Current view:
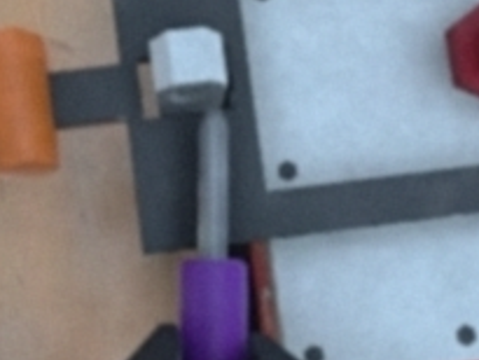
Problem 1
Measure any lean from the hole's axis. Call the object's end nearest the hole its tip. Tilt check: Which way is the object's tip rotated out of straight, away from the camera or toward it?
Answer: The tip is rotated 4.7° away from the camera.
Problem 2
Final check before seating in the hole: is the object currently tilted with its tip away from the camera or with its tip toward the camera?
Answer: It is tilted with its tip 4.7° away from the camera.
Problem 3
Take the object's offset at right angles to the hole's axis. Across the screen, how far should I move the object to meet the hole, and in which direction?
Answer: 4.7 mm to the left
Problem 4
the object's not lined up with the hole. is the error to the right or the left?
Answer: to the right
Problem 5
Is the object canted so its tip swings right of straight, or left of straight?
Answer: Right
